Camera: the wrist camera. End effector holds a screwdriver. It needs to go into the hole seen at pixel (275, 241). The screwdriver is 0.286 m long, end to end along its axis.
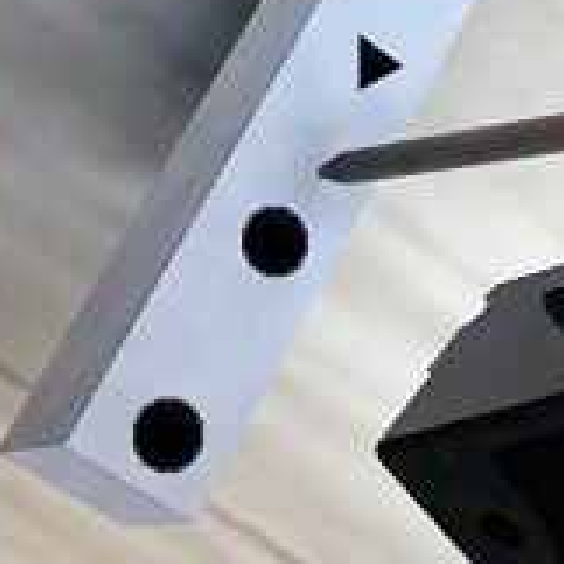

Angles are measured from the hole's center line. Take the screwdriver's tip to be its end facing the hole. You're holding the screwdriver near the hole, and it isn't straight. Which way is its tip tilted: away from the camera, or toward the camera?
away
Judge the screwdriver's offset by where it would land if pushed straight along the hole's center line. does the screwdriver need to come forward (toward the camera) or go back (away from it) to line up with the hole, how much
forward, 9.0 mm
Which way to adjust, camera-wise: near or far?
Near.
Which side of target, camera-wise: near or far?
Far.
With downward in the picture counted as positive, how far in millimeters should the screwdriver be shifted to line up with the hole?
+8.0 mm
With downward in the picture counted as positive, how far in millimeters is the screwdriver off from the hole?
-8.0 mm
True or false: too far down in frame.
False
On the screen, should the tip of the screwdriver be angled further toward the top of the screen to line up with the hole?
No
